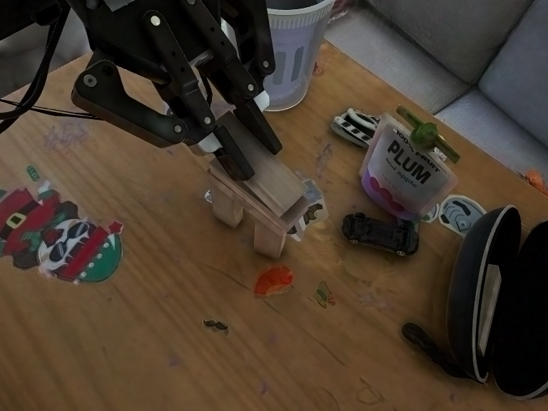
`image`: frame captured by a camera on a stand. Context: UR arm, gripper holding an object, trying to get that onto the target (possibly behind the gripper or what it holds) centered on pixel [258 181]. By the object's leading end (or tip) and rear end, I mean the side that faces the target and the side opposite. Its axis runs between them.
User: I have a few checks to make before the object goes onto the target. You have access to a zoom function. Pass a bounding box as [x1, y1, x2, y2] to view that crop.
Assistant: [180, 80, 370, 270]
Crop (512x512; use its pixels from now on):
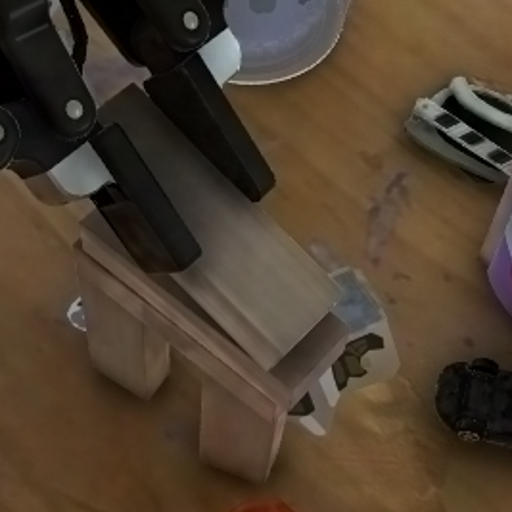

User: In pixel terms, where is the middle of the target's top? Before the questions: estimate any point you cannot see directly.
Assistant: (212, 273)

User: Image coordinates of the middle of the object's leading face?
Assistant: (193, 238)

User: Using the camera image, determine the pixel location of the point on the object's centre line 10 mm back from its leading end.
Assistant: (202, 221)

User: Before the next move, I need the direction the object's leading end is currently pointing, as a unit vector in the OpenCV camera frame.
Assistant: [-0.26, 0.32, 0.91]

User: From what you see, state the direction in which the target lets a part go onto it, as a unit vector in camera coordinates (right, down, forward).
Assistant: [-0.06, 0.46, 0.89]

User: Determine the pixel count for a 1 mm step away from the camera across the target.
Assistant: 3.2

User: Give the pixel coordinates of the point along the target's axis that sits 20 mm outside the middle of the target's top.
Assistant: (214, 232)

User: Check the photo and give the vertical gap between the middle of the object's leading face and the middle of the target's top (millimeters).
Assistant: 12.2

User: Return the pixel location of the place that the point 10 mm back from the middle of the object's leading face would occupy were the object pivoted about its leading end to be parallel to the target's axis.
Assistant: (194, 216)

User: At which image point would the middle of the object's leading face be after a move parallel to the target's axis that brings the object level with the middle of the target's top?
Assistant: (193, 263)

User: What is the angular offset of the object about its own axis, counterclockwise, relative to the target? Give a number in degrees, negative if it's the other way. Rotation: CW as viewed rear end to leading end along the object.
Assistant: -1

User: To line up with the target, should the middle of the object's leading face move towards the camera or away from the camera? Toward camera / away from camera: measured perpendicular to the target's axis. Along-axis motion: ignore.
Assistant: towards

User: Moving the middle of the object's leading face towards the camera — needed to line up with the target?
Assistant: yes

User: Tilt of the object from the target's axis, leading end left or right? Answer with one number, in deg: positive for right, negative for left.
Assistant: -11

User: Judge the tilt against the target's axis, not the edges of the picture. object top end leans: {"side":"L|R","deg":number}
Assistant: {"side":"R","deg":11}

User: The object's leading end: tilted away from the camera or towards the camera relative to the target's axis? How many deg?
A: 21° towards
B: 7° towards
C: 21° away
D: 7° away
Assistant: D

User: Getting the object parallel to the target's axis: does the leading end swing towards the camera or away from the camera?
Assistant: towards
